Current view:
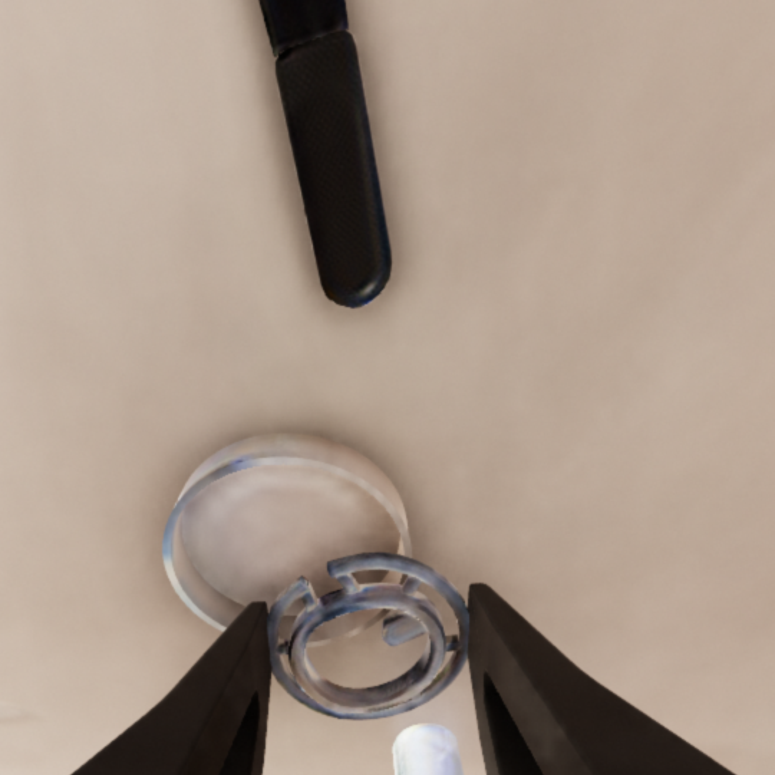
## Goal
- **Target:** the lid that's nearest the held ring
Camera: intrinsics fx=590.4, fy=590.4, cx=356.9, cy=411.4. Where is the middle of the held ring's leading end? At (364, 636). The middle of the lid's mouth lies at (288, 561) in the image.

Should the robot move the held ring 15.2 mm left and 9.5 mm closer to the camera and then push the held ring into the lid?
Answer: No. Tilt the held ring's tail end 4° farther from the camera, pivoting on its leading end. Then make that move, and guide it straight in.

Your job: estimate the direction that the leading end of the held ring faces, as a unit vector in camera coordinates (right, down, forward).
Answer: [-0.01, -0.41, 0.91]

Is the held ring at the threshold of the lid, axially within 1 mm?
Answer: no

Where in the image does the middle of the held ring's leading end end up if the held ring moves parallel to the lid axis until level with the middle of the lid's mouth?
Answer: (363, 601)
